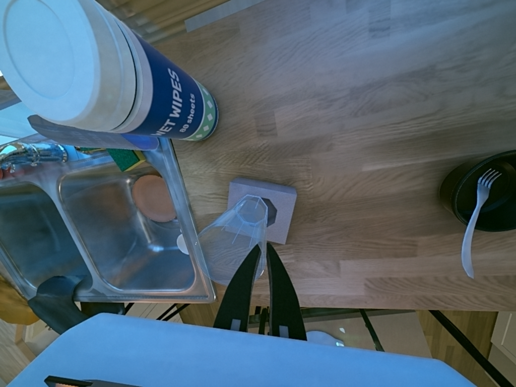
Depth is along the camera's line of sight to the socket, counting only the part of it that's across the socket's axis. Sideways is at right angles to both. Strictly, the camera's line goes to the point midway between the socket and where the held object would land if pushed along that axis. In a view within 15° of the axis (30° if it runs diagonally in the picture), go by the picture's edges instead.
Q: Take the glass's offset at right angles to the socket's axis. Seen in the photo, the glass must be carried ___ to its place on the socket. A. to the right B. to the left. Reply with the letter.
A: A
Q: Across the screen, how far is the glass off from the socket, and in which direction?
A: 16.2 mm to the left
